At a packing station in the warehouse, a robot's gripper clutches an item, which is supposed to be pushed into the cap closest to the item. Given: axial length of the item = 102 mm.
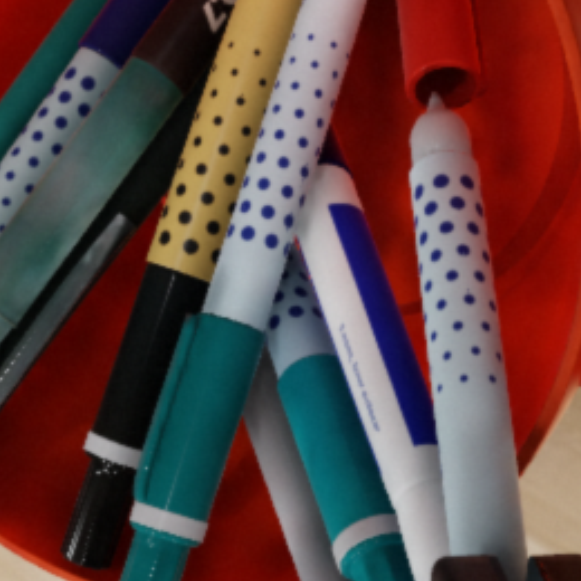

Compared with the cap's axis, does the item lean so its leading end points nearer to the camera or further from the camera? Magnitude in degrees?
0°
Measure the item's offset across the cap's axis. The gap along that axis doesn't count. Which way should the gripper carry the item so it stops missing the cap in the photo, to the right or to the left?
It should carry it to the right.
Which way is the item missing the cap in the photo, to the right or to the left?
It's missing it to the left.
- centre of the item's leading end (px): (434, 93)
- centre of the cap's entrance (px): (445, 88)
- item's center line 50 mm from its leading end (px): (468, 381)
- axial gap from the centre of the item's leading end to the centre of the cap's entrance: 0.09 cm
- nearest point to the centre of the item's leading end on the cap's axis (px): (446, 92)
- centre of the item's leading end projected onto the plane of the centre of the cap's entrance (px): (434, 88)
